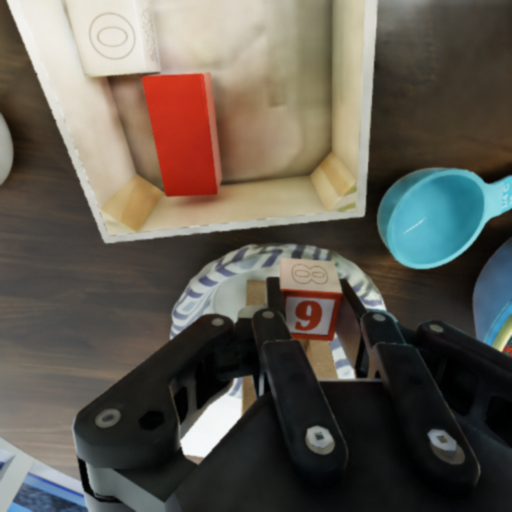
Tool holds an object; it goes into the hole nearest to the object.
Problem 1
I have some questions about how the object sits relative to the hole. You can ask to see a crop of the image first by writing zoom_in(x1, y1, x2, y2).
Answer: zoom_in(210, 210, 390, 390)
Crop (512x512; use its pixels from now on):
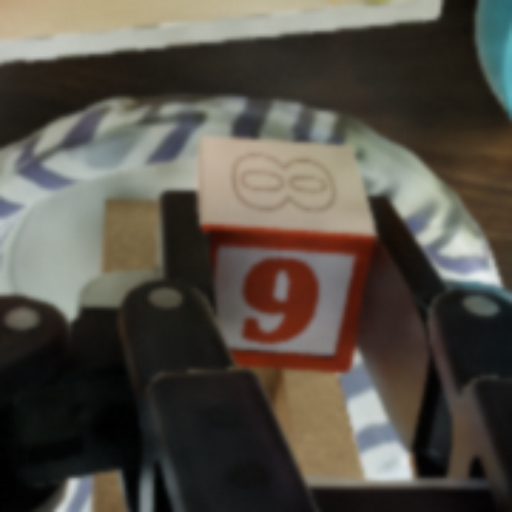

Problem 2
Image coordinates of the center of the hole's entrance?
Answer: [218, 419]

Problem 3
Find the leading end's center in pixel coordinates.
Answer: [262, 311]

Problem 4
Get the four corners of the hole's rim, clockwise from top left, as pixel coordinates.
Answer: [143, 360], [282, 366], [305, 486], [145, 480]

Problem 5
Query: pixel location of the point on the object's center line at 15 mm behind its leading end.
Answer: [272, 247]

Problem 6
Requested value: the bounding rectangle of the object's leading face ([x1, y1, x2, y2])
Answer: [186, 257, 351, 374]

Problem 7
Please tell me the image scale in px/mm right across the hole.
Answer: 5.0

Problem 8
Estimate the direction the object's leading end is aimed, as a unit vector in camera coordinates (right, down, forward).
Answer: [-0.04, 0.86, 0.51]

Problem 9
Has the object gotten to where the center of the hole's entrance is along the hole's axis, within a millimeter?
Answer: No

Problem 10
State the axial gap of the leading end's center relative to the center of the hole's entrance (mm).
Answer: 28

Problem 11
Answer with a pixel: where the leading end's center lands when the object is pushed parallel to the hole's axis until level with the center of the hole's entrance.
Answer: [244, 415]

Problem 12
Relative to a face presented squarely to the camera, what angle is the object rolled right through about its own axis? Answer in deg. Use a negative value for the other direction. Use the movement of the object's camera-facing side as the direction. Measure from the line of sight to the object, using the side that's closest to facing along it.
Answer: 10

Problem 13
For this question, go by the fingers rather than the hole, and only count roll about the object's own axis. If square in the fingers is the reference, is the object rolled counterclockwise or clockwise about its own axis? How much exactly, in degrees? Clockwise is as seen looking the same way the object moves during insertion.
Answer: 3 deg clockwise

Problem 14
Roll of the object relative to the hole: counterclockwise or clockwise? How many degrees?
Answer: 3 deg clockwise

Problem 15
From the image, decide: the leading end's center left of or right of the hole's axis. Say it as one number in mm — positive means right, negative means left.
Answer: 5

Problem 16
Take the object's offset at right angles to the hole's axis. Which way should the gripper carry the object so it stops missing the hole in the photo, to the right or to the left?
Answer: It should carry it to the left.

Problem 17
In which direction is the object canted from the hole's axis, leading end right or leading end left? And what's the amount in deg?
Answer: 1 deg right

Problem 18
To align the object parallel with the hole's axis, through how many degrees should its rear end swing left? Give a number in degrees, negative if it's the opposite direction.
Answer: -1

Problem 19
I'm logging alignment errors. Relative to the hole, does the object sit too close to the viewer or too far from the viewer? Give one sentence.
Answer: It sits too far from the viewer.

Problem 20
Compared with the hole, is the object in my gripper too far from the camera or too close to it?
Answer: It's too far from the camera.
